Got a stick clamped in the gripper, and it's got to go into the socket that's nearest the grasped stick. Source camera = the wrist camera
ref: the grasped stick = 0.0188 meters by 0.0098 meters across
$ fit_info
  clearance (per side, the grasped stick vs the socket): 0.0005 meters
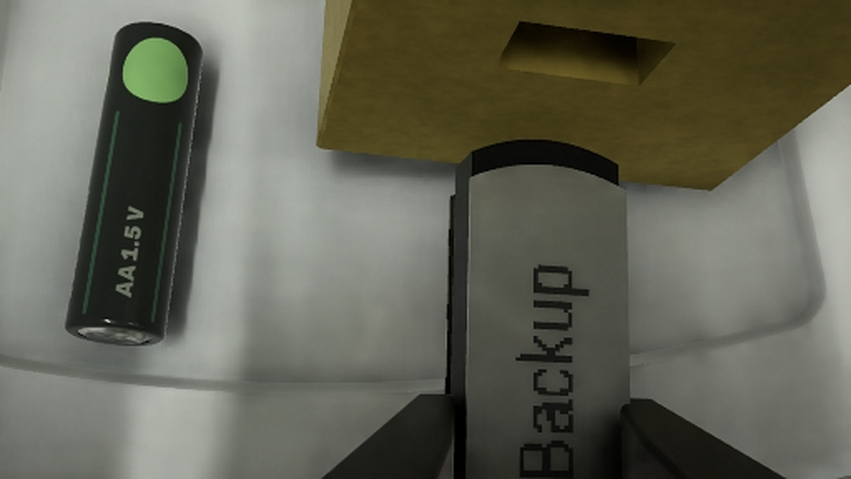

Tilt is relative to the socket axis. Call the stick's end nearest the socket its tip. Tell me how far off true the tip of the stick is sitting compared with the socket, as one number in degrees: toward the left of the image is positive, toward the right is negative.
-2°

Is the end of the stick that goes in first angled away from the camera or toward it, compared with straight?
toward

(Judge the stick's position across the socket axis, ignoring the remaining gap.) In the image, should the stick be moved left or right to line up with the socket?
Right
